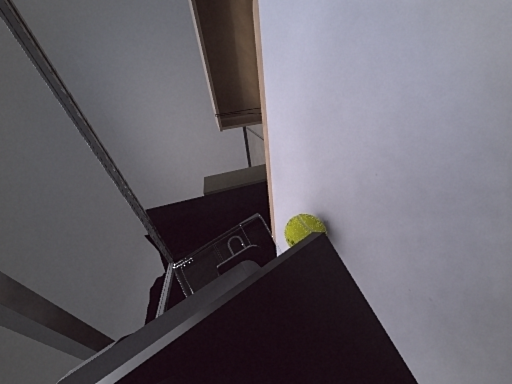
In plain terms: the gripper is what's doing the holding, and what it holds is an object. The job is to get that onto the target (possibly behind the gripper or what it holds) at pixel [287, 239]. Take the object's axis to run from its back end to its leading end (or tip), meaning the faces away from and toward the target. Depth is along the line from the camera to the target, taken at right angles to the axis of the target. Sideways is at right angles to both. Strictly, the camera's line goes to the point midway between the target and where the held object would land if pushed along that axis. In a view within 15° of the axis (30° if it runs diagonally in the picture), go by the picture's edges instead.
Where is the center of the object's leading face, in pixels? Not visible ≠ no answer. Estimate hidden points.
(259, 247)
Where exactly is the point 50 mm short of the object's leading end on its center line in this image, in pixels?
(230, 266)
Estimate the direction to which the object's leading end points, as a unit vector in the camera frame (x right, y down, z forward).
[0.85, -0.46, 0.26]
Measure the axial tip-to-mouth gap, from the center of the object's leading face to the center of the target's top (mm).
47.4 mm
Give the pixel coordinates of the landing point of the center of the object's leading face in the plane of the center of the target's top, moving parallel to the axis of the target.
(287, 239)
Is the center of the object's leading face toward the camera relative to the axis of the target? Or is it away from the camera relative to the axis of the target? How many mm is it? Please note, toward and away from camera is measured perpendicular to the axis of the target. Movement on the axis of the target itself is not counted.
Can't tell exactly from this view: probably between 14.0 mm toward and 10.0 mm away. I'd look again from closer, or from another side.
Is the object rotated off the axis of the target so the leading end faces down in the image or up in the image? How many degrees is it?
Up, 15 deg
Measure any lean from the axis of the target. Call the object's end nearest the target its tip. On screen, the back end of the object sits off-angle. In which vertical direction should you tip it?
Up
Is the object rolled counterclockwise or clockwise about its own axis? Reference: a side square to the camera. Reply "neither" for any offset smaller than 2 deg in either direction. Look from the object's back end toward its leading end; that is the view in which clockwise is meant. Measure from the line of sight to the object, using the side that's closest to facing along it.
Clockwise
